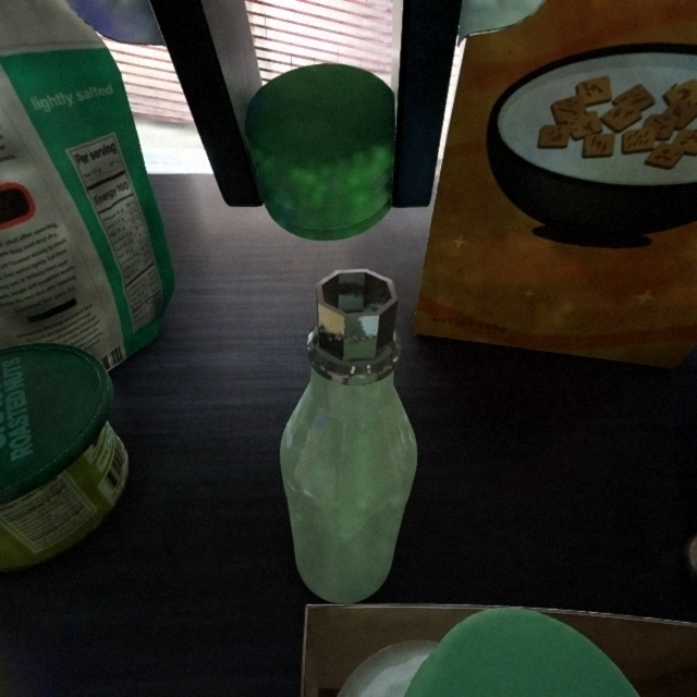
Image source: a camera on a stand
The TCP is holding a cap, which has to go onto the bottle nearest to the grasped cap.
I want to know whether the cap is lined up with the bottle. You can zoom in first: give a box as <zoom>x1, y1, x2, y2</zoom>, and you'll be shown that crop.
<zoom>180, 30, 560, 410</zoom>
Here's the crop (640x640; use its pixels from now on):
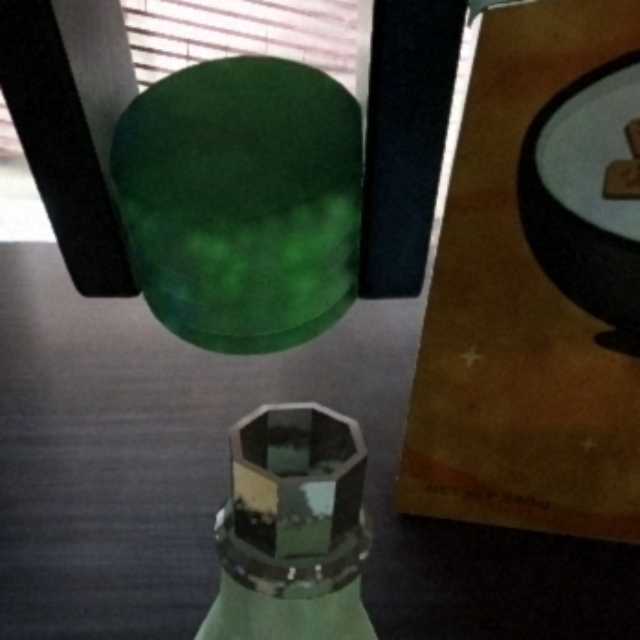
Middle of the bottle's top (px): (297, 440)
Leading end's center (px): (255, 276)
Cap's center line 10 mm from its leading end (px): (245, 204)
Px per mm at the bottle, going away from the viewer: 4.1
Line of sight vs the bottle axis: 53.8°
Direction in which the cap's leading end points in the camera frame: [0.06, 0.43, 0.90]
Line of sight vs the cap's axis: 45.5°
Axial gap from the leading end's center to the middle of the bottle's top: 25.9 mm
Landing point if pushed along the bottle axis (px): (255, 454)
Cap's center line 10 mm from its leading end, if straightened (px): (255, 186)

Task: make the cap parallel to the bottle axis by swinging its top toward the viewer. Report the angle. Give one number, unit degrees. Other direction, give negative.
-20.7

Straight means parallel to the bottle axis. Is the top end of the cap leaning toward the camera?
Yes

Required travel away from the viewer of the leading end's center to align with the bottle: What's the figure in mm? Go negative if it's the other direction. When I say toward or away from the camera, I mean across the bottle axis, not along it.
3.6

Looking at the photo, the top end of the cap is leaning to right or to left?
left

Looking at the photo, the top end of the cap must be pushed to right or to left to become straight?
right
